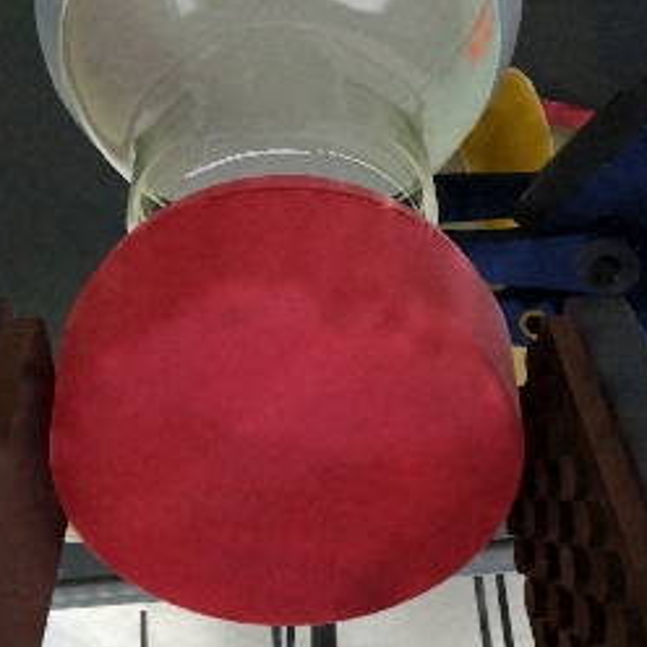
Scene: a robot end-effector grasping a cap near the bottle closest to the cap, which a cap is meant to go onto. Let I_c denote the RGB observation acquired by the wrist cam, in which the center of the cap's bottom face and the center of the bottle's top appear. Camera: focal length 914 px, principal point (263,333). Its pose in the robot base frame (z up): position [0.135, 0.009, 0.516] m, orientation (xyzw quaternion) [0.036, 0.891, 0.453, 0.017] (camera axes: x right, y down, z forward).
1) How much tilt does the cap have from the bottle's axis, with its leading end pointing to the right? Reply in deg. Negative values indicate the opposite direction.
0
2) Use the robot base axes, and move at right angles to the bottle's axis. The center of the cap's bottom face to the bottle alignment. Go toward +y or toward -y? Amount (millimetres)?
0 mm
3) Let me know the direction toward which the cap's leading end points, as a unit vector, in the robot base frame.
[0.01, 0.30, -0.95]
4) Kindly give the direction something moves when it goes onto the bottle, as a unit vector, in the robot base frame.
[0.00, 0.00, -1.00]
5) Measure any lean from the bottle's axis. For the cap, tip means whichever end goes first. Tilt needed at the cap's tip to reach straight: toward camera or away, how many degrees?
Toward, 18°
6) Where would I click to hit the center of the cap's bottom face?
(284,349)
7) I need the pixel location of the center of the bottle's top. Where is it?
(282,257)
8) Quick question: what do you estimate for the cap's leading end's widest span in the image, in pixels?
403 px
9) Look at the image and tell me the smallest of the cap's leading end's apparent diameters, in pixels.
322 px
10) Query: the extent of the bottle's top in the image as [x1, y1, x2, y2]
[133, 147, 431, 342]
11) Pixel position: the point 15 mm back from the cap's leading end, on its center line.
(286,462)
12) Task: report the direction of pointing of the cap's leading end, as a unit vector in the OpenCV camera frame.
[0.01, -0.59, 0.81]
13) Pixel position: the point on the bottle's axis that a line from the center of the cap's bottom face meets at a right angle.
(283,347)
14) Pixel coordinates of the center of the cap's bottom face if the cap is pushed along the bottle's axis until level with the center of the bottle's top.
(282,259)
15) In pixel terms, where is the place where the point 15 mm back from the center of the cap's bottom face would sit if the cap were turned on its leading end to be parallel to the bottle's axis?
(286,495)
